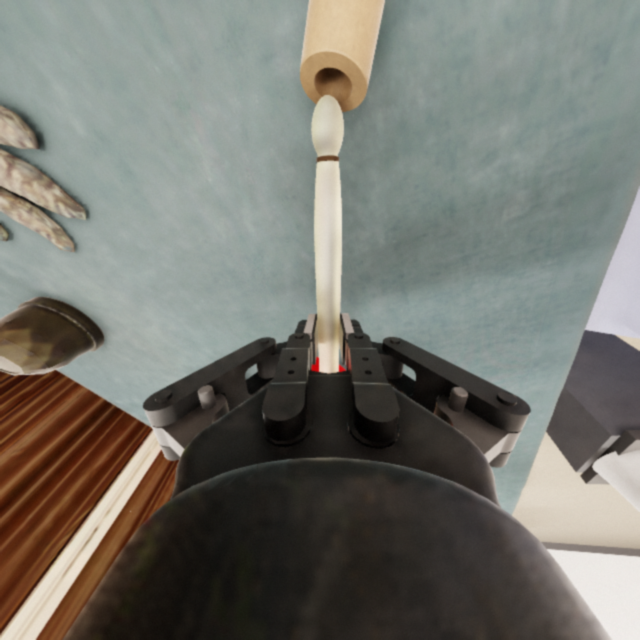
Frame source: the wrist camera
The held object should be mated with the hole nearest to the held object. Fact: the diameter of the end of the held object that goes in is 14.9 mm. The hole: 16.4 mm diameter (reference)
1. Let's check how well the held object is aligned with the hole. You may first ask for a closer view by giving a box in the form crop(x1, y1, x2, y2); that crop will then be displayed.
crop(260, 20, 480, 240)
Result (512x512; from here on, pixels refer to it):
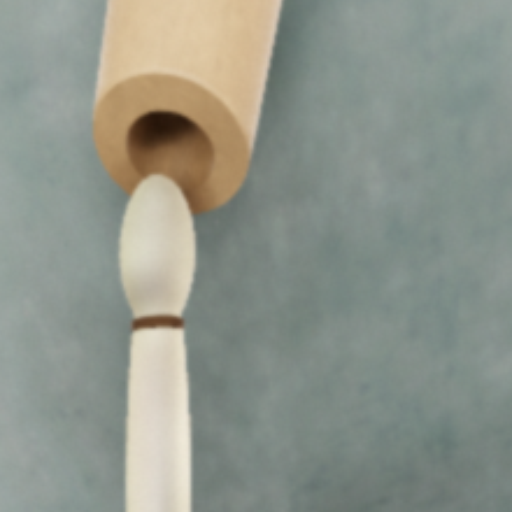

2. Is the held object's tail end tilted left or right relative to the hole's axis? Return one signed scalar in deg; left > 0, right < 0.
-13

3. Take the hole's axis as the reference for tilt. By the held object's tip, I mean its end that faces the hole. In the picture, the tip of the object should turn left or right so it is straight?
right

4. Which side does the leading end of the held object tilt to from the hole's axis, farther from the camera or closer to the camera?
closer

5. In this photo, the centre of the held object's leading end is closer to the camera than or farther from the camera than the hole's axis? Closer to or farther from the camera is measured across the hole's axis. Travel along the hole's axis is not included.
farther

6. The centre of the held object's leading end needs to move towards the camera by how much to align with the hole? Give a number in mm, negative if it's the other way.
3.1

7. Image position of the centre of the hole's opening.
[170, 154]

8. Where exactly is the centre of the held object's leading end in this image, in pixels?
[156, 176]

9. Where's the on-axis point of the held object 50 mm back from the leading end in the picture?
[158, 469]

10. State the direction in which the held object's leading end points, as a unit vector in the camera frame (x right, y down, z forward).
[-0.03, -0.86, -0.51]

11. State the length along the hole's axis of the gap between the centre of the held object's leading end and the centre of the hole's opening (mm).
1.6 mm

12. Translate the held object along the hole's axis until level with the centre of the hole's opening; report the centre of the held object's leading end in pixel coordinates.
[158, 165]

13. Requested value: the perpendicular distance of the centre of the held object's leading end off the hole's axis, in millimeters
3.6 mm
